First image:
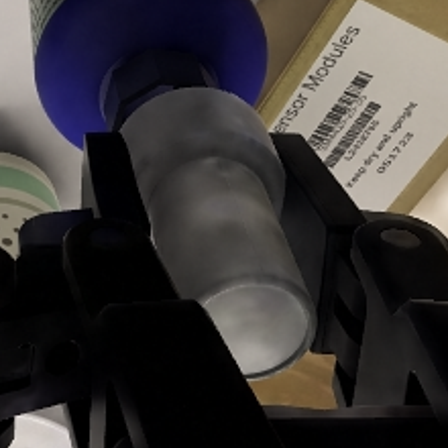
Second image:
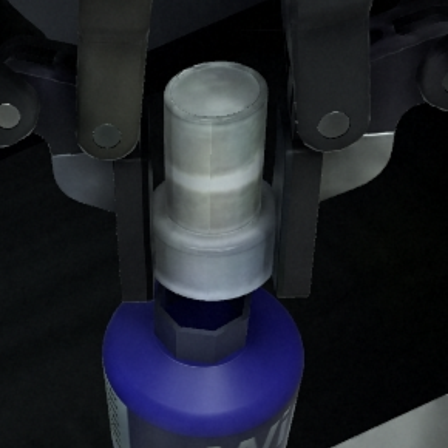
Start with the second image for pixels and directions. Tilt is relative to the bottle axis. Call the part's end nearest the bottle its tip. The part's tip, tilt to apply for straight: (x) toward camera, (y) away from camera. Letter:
y

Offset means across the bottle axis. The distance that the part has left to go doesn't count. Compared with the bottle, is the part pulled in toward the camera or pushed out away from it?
Pushed out

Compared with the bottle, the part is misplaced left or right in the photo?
Right

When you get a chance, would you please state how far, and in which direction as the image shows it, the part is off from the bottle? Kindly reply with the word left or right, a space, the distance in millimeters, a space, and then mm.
right 1 mm

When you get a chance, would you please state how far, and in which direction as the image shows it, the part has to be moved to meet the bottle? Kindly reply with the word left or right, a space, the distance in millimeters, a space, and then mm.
left 1 mm
